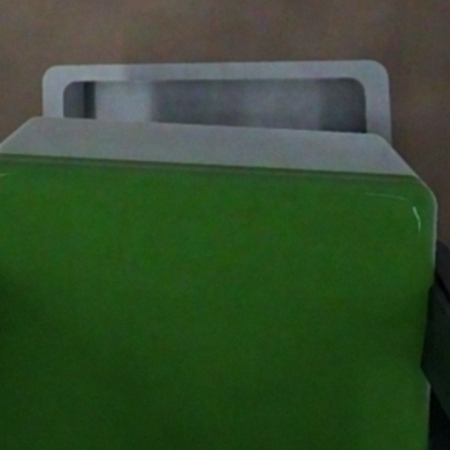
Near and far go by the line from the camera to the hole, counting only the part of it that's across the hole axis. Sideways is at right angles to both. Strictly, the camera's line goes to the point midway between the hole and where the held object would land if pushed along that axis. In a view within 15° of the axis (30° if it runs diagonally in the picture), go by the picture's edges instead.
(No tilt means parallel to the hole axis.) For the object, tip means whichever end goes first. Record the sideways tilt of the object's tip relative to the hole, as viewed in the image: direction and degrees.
Left, 9°

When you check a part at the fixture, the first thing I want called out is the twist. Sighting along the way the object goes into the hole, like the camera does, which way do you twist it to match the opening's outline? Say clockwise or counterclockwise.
counterclockwise

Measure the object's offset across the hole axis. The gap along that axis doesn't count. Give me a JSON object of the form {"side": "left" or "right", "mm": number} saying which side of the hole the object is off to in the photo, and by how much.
{"side": "right", "mm": 3}

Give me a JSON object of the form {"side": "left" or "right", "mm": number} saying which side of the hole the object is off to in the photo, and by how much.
{"side": "right", "mm": 3}

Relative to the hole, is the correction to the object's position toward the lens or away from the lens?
Toward the lens
